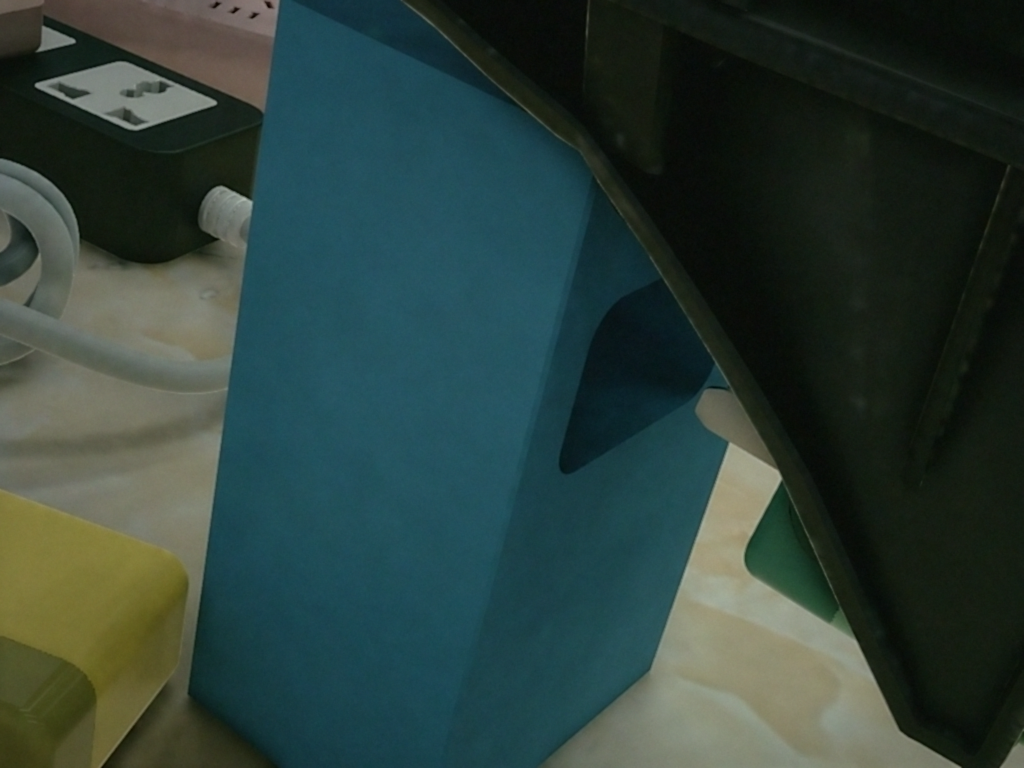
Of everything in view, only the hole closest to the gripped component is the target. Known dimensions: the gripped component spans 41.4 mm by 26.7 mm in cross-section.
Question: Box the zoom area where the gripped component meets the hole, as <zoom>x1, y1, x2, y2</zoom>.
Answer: <zoom>430, 180, 820, 570</zoom>
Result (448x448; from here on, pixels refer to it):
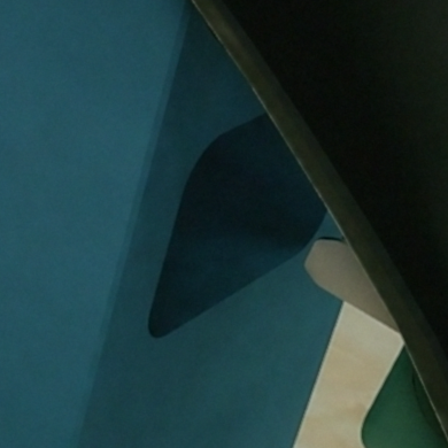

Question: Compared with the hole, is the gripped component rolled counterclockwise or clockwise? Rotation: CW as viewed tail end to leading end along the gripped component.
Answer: clockwise

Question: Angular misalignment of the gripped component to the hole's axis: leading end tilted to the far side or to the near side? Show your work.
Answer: If it were straight, the gripped component would be seen about 71° from end-on
It's seen about 79° from end-on
Its tail end leans 79 - 71 = 8° to the far side, so its leading end points to the near side
Answer: near side

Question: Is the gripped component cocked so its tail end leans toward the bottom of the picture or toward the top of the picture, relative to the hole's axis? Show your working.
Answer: Leading end at [330, 236]
10 mm back along its center line: [402, 279]
If it were straight, that would be at [401, 275]
The difference has a component of 2.9 px toward the bottom of the picture
At about 8.53 px/mm, that's 2.9 / 8.53 = 0.3 mm
Its tail end leans asin(0.3 / 10) = 2° that way, so its leading end points toward the top of the picture
Answer: down
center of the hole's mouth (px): [263, 199]
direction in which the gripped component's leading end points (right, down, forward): [-0.81, -0.50, 0.30]
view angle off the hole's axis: 69 degrees
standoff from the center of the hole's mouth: 9.8 mm
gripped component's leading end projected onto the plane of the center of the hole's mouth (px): [262, 200]
